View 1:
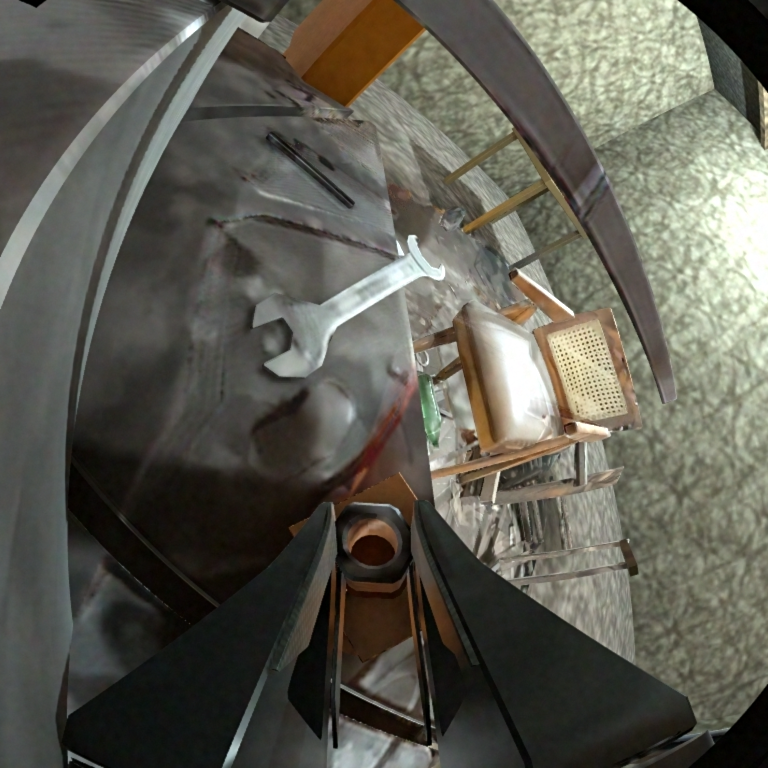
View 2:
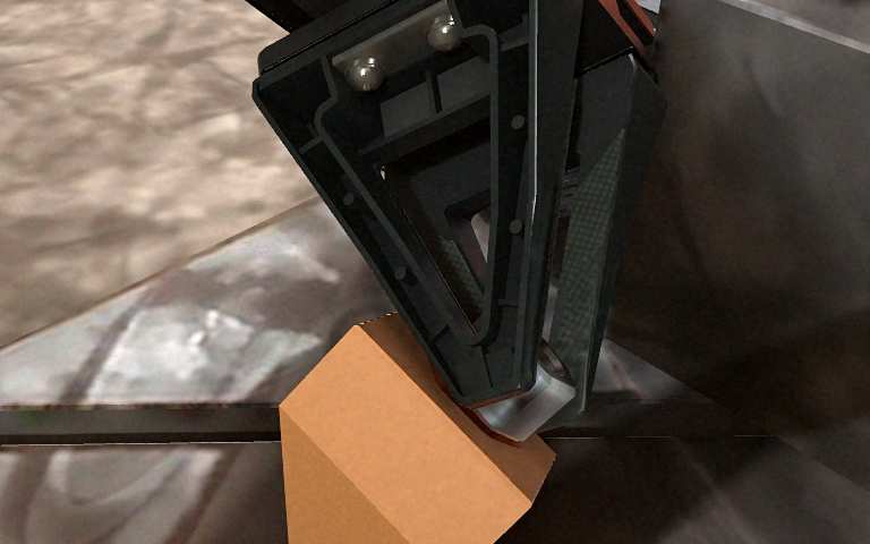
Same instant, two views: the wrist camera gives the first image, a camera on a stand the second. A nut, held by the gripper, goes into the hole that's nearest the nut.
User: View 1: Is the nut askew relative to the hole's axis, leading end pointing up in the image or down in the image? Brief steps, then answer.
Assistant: Leading end at (373, 556)
10 mm back along its center line: (372, 546)
If it were straight, that would be at (372, 549)
The difference has a component of 2.2 px up in the image
At about 3.72 px/mm, that's 2.2 / 3.72 = 0.6 mm
Its tail end leans asin(0.6 / 10) = 3° that way, so its leading end points down in the image
Answer: Down
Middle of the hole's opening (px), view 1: (373, 559)
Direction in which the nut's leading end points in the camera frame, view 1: [-0.01, 0.66, 0.75]
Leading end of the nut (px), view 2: (479, 398)
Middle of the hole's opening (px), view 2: (474, 401)
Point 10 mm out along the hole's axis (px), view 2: (509, 366)
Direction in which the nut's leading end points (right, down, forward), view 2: [-0.70, 0.67, 0.23]
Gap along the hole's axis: 1.2 mm
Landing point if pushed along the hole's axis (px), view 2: (475, 402)
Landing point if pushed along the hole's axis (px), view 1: (373, 557)
